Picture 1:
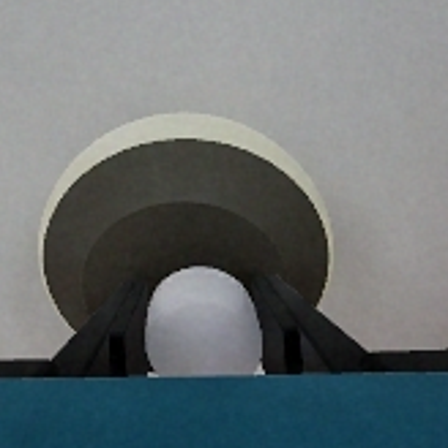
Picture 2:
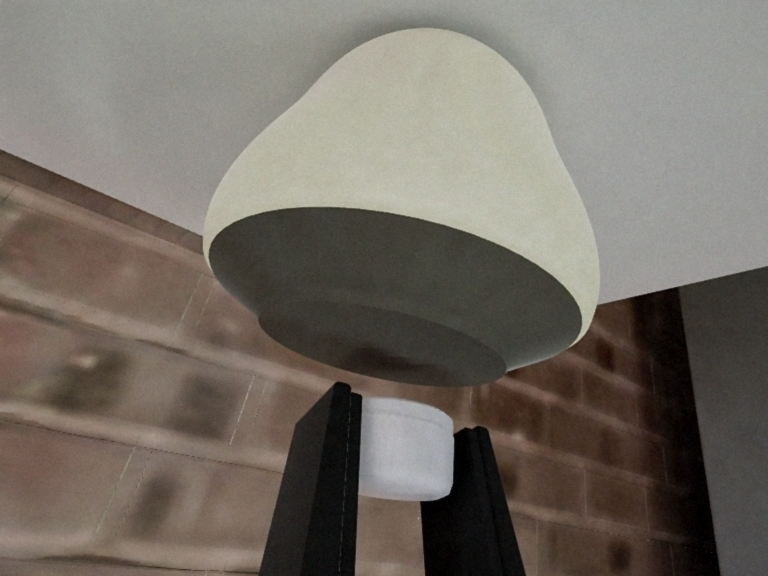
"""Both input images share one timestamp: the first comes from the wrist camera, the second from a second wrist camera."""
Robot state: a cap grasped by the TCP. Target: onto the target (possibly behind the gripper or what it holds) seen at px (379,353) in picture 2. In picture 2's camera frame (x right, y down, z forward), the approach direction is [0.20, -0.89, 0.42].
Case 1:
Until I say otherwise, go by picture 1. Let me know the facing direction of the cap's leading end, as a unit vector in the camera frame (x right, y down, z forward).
[0.10, -0.18, 0.98]

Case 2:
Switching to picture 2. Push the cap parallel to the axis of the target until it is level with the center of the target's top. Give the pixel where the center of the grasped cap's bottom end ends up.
(403, 357)

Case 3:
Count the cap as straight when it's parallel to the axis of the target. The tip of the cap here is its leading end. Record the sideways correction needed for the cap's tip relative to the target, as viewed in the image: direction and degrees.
Right, 5°

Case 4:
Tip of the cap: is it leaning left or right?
Left.

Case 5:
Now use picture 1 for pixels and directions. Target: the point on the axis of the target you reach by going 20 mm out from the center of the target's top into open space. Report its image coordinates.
(184, 336)

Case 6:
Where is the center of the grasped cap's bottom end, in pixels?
(200, 314)

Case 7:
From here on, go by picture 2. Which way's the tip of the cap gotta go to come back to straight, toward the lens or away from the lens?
Toward

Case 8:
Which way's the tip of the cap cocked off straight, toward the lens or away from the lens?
Away

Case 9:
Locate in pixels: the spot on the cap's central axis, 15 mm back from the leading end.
(387, 479)

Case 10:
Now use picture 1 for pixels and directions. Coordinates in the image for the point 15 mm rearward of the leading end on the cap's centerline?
(203, 344)

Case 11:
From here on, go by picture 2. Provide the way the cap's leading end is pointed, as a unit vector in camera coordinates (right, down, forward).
[0.10, -0.81, 0.58]

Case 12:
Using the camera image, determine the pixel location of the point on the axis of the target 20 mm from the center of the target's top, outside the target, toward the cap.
(364, 425)

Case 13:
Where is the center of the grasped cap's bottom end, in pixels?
(393, 417)

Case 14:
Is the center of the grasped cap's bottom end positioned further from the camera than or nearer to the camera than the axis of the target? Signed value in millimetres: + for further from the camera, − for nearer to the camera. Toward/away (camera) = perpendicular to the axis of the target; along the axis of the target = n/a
-1.8

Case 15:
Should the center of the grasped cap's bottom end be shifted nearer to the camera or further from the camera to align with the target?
further

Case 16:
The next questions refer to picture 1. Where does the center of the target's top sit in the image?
(182, 292)

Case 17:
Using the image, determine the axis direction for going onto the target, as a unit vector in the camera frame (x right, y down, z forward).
[0.07, -0.38, 0.92]

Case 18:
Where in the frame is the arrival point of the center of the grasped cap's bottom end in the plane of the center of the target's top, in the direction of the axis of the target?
(197, 280)
